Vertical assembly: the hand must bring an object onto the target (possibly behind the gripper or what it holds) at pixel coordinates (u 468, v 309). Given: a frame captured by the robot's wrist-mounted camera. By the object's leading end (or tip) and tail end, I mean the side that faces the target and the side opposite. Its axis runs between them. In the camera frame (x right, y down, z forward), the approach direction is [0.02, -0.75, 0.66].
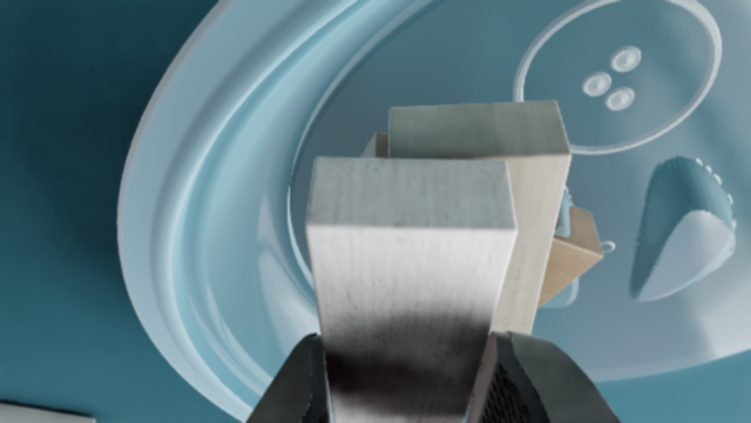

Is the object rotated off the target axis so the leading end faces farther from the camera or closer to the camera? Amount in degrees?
1° closer
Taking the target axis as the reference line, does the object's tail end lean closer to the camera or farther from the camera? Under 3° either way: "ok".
ok
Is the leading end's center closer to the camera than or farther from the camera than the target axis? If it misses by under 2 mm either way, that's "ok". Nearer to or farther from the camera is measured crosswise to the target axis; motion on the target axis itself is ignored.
Closer
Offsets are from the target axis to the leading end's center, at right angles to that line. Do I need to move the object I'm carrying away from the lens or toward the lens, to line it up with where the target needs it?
I need to move it away from the lens.
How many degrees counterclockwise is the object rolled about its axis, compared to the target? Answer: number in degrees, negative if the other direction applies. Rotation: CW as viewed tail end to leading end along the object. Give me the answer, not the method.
-4
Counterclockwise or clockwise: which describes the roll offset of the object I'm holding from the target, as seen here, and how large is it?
Clockwise, 4°.
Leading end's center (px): x=401, y=310
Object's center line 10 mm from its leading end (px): x=401, y=353
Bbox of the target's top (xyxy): [386, 155, 574, 398]
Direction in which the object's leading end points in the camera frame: [0.03, -0.76, 0.65]
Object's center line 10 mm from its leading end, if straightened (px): x=402, y=353
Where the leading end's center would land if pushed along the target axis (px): x=401, y=298
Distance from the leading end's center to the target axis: 15.2 mm
